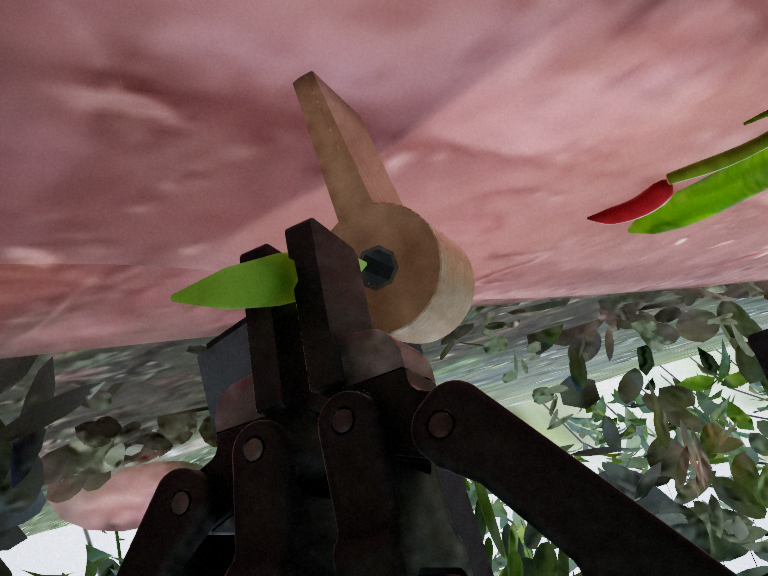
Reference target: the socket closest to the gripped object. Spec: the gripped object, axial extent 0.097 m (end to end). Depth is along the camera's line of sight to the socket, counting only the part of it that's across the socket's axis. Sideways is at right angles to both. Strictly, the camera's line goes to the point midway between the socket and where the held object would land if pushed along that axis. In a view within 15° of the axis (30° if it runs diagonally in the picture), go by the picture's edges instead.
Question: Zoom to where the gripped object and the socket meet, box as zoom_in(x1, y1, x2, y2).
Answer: zoom_in(330, 230, 430, 330)
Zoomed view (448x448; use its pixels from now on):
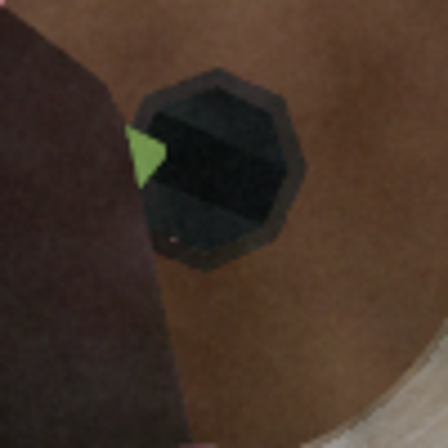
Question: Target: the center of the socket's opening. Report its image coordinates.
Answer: (207, 169)
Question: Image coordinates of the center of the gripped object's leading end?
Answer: (159, 151)
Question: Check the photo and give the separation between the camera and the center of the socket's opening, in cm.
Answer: 20.4 cm
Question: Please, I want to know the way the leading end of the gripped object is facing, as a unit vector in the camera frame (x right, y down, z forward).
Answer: [0.29, -0.10, 0.95]
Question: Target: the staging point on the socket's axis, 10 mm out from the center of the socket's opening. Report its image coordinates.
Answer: (150, 144)
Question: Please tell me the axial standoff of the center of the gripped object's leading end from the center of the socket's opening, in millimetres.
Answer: 11.9 mm
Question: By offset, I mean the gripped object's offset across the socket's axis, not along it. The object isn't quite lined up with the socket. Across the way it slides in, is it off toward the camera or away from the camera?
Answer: toward
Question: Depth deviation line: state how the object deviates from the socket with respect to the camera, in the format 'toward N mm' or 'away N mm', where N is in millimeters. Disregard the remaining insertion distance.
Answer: toward 1.8 mm
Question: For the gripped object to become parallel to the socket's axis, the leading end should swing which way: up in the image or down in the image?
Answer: down
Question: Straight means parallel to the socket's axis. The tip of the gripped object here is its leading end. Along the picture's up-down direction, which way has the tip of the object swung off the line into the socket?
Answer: Upward
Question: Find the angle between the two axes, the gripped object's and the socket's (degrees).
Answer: 15°
